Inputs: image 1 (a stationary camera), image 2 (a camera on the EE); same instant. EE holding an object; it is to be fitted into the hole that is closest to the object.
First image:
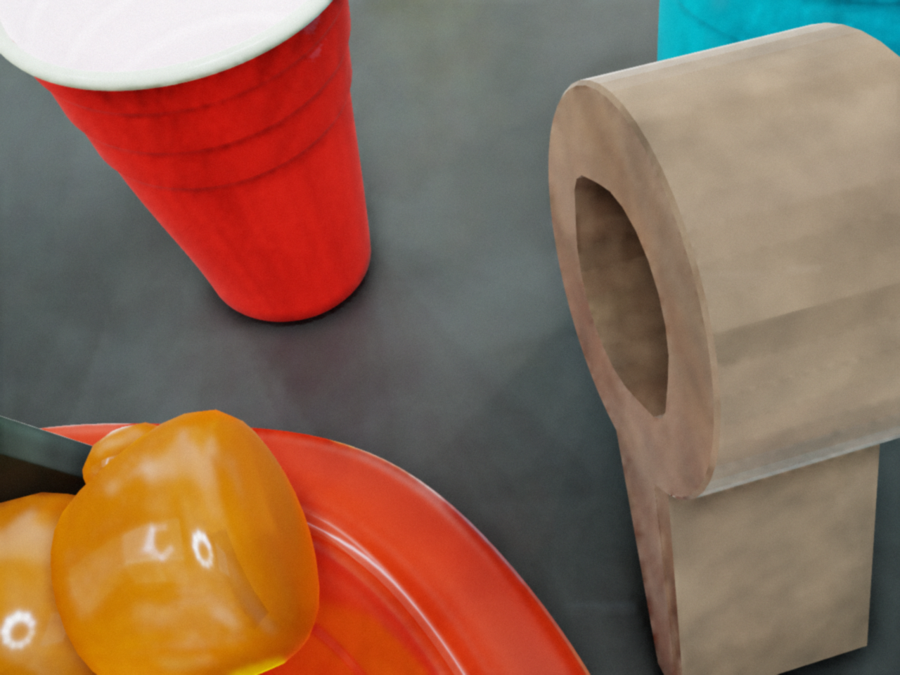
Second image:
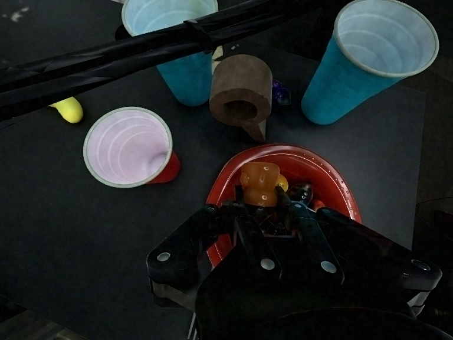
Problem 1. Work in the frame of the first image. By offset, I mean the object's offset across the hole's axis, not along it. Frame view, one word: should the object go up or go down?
up
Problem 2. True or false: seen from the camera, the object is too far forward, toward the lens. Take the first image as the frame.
True
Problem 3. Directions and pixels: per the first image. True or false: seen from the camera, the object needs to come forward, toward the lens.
False
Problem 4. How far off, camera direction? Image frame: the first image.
17 mm too close to the camera.
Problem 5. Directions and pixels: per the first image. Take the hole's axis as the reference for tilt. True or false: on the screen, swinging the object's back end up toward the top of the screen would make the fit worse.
False
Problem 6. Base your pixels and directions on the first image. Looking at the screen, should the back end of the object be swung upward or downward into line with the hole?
upward
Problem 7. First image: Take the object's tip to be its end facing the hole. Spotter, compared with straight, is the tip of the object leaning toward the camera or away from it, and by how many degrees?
Toward the camera, 9°
